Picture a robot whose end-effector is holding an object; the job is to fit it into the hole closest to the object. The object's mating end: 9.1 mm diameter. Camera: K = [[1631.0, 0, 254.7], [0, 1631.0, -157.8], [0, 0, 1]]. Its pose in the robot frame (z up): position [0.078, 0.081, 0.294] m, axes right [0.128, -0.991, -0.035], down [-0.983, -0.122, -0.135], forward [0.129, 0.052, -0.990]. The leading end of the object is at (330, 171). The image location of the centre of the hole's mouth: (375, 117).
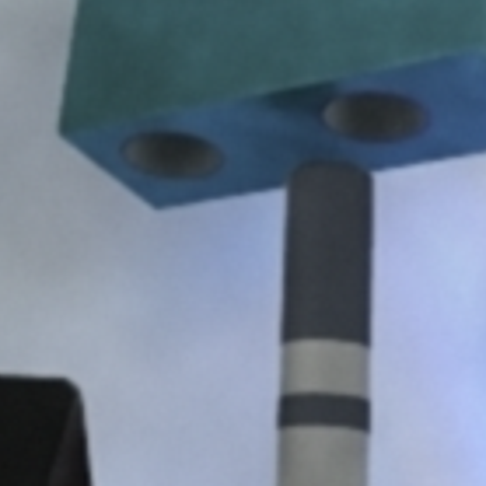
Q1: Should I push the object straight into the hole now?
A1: Not yet. Tilt the object's tail end 9.7 degrees toward the viewer, pivoting on its leading end. Move the object 5 mm to the right. Then guide it straight in.
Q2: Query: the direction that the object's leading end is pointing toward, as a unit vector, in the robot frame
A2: [0.94, 0.09, -0.34]
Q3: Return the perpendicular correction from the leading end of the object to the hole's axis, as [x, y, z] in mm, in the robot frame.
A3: [0.3, -4.5, 0.0]
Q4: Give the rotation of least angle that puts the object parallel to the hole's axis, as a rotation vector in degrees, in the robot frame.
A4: [-1, 10, -1]
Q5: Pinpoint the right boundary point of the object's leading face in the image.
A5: (373, 172)
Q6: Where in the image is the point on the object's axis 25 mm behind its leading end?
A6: (323, 420)
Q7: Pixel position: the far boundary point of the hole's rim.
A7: (373, 141)
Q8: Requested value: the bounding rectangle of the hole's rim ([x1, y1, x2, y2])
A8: [323, 92, 427, 141]
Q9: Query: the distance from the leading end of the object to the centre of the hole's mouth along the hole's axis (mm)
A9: 7 mm
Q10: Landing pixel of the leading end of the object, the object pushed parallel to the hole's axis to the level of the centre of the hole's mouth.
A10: (332, 114)
